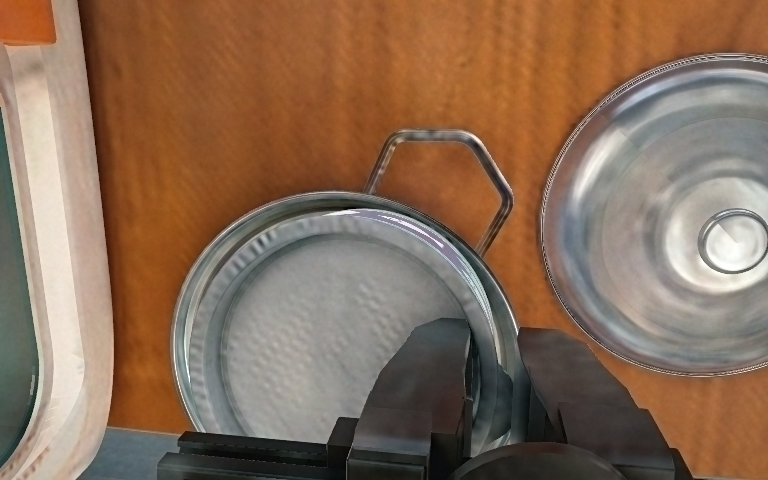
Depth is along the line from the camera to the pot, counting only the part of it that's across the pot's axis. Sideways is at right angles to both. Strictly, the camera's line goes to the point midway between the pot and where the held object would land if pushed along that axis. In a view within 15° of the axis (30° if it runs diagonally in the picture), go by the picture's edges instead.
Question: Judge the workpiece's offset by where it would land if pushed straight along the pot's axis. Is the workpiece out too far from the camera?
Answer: No
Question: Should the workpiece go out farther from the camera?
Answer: Yes
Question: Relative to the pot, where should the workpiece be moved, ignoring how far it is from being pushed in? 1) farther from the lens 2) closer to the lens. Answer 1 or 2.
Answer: 1
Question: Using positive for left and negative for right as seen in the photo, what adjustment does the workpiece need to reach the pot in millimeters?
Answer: +2.5 mm
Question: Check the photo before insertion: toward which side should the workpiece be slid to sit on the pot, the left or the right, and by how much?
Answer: The left, 2.5 mm
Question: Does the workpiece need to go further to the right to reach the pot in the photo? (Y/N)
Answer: N
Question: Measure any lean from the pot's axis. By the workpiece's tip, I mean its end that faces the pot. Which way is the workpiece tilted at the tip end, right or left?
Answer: Right
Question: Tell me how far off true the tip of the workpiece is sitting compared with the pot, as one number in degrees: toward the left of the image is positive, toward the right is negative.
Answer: -4°
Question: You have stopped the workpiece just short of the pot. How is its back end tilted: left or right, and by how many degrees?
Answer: Left, 4°
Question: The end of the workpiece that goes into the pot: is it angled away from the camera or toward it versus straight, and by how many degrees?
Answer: Away from the camera, 6°
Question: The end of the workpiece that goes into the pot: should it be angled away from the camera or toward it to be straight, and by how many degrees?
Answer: Toward the camera, 6°
